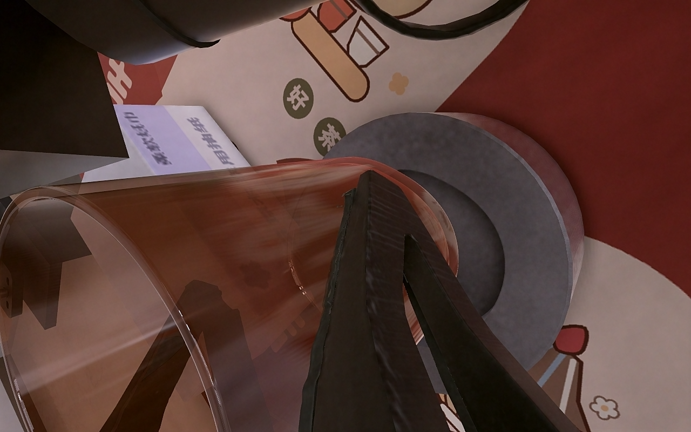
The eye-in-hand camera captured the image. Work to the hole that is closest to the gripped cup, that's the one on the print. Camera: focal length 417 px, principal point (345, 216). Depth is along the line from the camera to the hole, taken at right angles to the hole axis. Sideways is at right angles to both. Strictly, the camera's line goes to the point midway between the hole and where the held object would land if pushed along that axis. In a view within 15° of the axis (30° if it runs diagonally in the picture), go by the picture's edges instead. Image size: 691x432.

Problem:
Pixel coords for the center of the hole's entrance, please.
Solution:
(409, 260)
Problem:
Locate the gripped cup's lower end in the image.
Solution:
(365, 253)
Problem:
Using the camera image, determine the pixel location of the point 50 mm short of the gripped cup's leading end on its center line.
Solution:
(260, 307)
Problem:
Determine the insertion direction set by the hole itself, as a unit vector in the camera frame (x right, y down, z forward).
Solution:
[0.55, -0.20, 0.81]
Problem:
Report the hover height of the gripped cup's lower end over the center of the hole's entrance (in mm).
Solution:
20 mm
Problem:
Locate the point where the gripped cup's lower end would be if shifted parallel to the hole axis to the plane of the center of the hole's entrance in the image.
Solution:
(392, 238)
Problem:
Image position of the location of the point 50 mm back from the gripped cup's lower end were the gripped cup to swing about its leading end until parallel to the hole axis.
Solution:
(258, 309)
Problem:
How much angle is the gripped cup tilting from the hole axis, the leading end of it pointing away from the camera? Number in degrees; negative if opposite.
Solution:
1
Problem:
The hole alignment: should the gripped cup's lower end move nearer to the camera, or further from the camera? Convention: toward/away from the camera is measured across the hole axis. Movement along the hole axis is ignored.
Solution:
nearer
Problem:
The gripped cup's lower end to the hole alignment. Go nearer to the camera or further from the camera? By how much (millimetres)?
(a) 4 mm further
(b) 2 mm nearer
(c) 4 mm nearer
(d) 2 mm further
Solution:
b
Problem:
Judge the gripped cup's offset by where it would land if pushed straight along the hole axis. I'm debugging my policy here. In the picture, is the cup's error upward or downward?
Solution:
Upward
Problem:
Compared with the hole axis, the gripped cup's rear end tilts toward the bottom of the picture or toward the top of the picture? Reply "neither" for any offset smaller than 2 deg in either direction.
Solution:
neither
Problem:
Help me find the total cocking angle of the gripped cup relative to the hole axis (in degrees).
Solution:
1 deg
